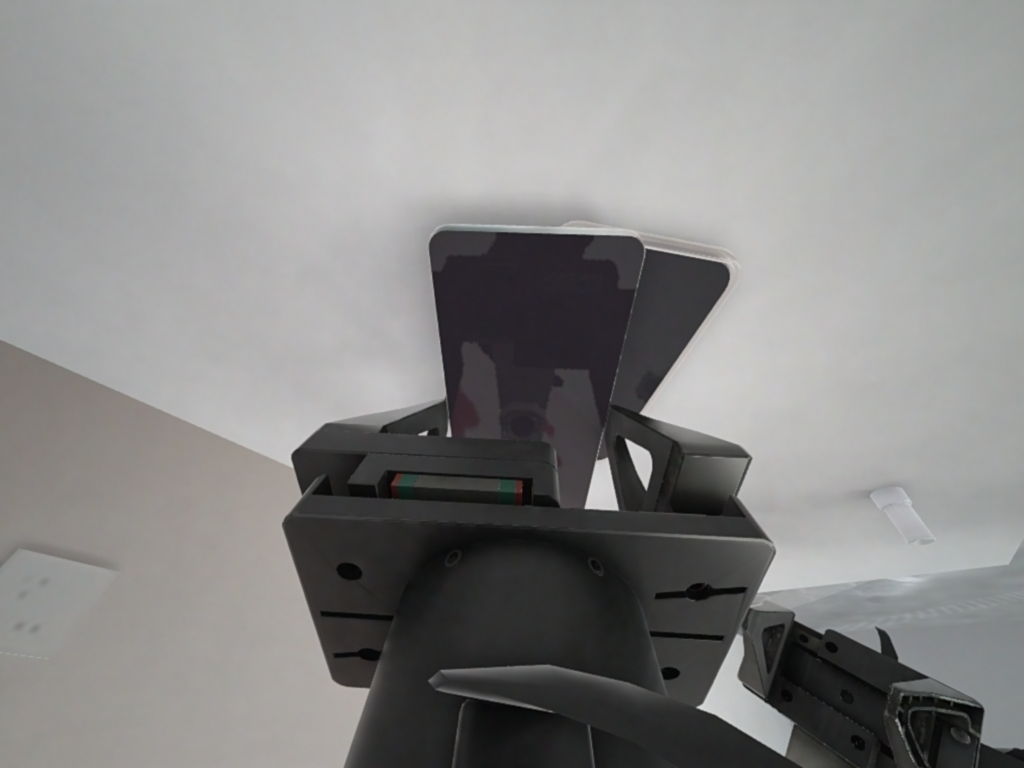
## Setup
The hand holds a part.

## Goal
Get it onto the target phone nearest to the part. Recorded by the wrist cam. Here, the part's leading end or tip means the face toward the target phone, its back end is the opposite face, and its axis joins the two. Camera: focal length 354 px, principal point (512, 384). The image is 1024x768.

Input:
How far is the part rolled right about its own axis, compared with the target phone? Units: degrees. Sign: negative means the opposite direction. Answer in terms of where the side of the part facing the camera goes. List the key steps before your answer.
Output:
Across its leading end, its midline runs from (451, 403) to (603, 410)
Matched to the target phone, that would run from (451, 394) to (600, 419)
So it's rolled about 9° left
So: -9
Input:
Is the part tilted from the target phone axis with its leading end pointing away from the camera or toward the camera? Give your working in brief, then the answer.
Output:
If it were straight, the part would be seen about 50° from end-on
It's seen about 41° from end-on
Its back end leans 50 - 41 = 9° toward the camera, so its leading end points away from the camera
So: Away
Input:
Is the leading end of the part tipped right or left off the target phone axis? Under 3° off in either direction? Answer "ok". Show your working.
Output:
Leading end at (526, 406)
10 mm back along its center line: (526, 420)
If it were straight, that would be at (526, 423)
The difference has a component of 0.3 px right
At about 2.12 px/mm, that's 0.3 / 2.12 = 0.1 mm
Its back end leans asin(0.1 / 10) = 1° that way, so its leading end points left
So: ok
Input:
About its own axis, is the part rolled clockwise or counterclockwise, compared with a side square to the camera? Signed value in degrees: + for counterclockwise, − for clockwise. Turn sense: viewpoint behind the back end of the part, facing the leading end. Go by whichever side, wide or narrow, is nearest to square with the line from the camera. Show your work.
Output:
Across its leading end, its midline runs from (451, 403) to (603, 410)
Square to the camera, that would run from (451, 404) to (603, 408)
So it's rolled about 1° clockwise
So: -1
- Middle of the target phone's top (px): (591, 382)
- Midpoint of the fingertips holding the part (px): (526, 413)
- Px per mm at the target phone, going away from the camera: 1.3
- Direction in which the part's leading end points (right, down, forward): [0.05, -0.60, 0.80]
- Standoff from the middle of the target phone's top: 17.7 mm
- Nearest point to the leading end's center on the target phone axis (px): (595, 408)
